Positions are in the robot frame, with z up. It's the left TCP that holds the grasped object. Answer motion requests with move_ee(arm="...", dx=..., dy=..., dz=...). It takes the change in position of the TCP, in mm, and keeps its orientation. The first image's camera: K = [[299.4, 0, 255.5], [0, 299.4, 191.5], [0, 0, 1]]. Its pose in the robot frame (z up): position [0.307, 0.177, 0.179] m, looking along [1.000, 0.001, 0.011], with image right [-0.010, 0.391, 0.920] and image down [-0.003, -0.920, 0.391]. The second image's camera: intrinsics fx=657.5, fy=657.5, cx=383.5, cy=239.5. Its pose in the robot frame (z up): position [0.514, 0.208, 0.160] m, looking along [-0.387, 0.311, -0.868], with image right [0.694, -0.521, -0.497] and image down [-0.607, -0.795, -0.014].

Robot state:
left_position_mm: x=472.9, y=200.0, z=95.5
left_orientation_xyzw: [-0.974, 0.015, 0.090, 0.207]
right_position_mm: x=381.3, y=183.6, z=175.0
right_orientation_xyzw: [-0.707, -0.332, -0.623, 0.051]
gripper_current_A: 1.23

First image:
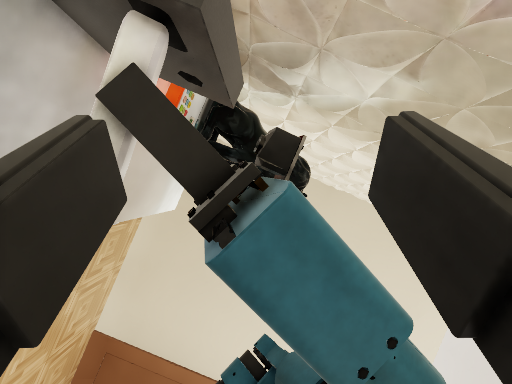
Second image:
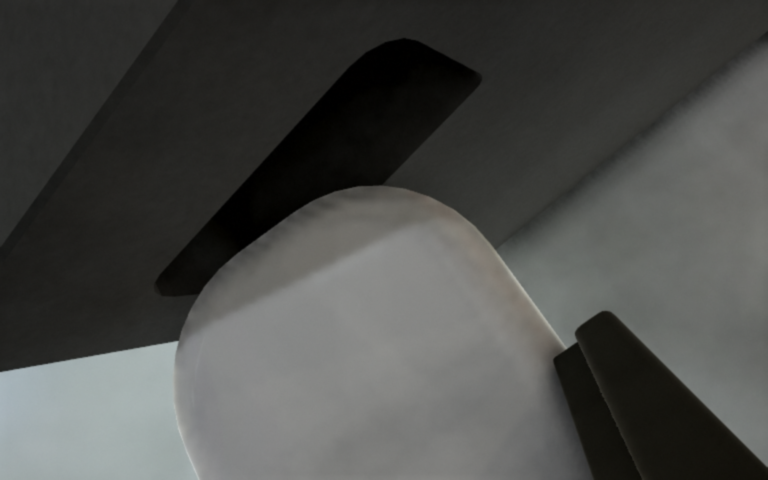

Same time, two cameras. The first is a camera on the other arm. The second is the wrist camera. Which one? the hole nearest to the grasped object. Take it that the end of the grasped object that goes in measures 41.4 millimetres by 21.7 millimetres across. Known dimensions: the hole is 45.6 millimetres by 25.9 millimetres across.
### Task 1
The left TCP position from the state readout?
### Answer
x=472.9, y=200.0, z=95.5
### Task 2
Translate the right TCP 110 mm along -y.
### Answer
move_ee(arm="right", dx=0.0, dy=-110.0, dz=0.0)
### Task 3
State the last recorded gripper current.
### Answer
1.23 A
